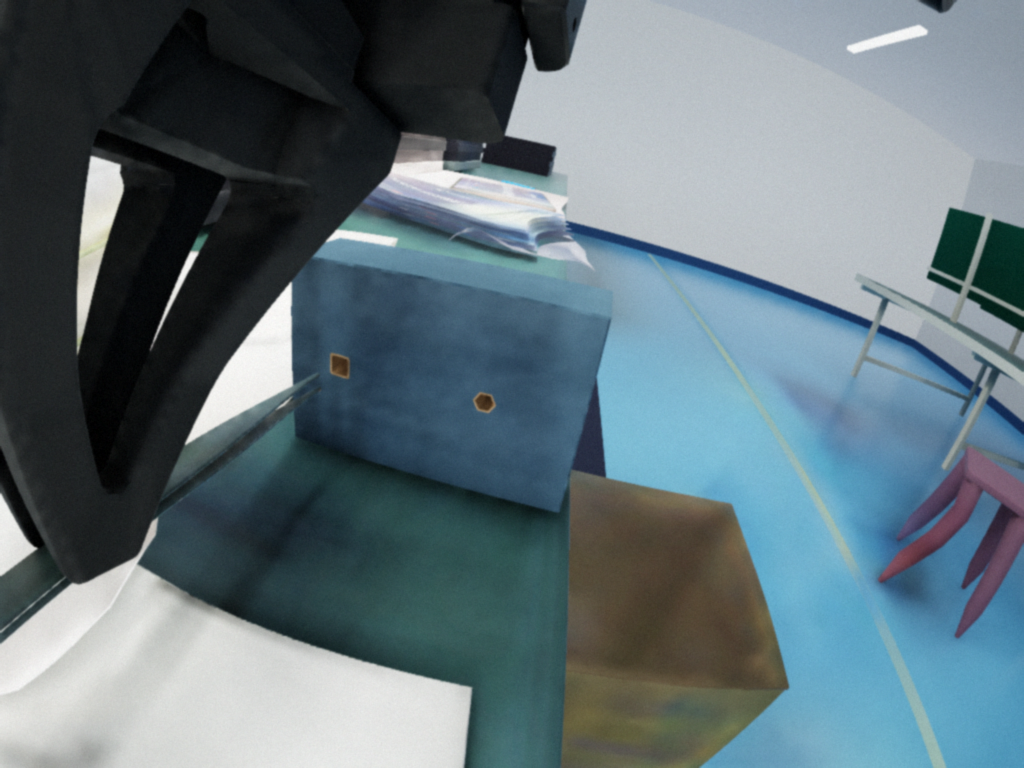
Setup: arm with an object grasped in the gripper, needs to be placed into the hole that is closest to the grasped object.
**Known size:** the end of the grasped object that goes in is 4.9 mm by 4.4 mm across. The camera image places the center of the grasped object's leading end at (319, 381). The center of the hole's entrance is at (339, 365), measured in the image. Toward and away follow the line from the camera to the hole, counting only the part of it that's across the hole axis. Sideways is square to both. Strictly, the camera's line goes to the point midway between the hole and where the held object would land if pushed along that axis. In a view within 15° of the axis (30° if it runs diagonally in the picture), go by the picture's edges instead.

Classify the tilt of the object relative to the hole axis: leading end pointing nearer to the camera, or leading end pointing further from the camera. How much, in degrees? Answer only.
further, 4 degrees
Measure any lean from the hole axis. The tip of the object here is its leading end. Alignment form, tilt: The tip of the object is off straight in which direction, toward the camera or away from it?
The tip is off straight by 4° away from the camera.
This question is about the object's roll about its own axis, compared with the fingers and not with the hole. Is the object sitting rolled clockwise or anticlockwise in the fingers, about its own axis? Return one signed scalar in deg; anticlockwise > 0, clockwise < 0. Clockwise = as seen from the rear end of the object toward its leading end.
10
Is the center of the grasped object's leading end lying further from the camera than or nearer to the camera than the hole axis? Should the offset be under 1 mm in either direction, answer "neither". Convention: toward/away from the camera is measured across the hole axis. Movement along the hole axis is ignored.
neither
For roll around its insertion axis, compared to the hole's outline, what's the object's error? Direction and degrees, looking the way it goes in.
Counterclockwise 9°
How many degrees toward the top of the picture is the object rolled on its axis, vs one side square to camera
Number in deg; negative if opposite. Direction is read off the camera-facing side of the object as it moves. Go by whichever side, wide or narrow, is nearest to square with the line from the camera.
-31
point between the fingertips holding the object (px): (83, 552)
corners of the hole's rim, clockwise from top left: (332, 354), (347, 358), (347, 376), (331, 372)
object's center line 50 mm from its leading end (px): (191, 464)
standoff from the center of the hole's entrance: 10.7 mm
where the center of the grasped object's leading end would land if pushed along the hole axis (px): (338, 366)
